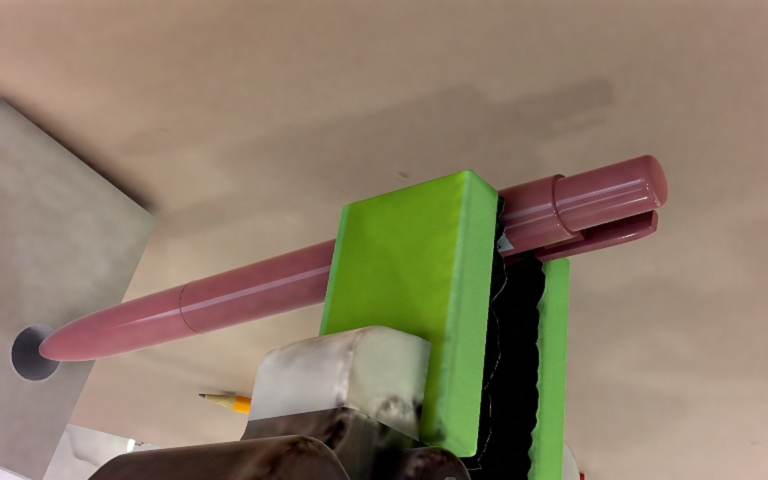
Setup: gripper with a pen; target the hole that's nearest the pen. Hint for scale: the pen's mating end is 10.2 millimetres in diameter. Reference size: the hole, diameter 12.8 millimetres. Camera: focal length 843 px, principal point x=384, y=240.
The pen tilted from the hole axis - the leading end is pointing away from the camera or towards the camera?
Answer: Away
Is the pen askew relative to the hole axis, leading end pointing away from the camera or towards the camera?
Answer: Away
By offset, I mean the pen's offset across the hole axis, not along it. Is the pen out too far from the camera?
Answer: No
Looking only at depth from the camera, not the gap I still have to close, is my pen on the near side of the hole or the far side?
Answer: It's on the near side.
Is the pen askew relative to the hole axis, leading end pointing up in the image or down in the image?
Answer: Down
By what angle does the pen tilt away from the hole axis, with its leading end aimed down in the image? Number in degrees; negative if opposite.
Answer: 8
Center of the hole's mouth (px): x=37, y=353
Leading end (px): x=45, y=350
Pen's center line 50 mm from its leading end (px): x=184, y=311
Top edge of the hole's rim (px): x=37, y=325
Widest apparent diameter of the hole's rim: 56 px
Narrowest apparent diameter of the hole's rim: 49 px
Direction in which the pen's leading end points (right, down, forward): [-0.78, 0.23, 0.59]
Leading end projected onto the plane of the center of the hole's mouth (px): x=30, y=350
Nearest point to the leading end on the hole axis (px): x=51, y=352
